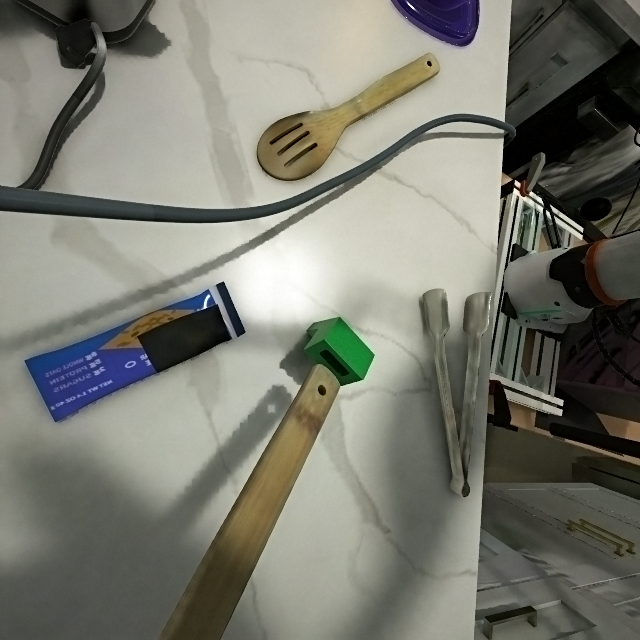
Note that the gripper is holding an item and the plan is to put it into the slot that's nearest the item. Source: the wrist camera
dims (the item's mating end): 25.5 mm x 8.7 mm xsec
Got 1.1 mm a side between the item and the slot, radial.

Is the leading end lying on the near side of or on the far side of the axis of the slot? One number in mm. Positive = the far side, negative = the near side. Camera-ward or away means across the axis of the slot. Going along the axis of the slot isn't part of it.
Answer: -0.5

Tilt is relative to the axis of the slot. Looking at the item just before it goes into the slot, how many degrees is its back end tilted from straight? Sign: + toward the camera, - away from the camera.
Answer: +6.3°

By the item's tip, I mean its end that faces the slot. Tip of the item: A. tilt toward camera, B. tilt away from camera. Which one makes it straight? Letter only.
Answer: A

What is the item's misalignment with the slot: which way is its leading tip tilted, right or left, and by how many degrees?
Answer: Left, 2.1 degrees

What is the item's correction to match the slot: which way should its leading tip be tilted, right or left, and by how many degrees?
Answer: Right, 2.1 degrees
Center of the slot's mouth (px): [334, 363]
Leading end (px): [327, 372]
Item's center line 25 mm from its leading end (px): [314, 397]
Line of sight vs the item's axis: 50.3°
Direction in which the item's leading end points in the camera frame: [0.38, -0.55, 0.74]
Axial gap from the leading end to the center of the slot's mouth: 10.8 mm
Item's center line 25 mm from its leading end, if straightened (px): [312, 399]
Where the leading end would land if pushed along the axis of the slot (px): [333, 362]
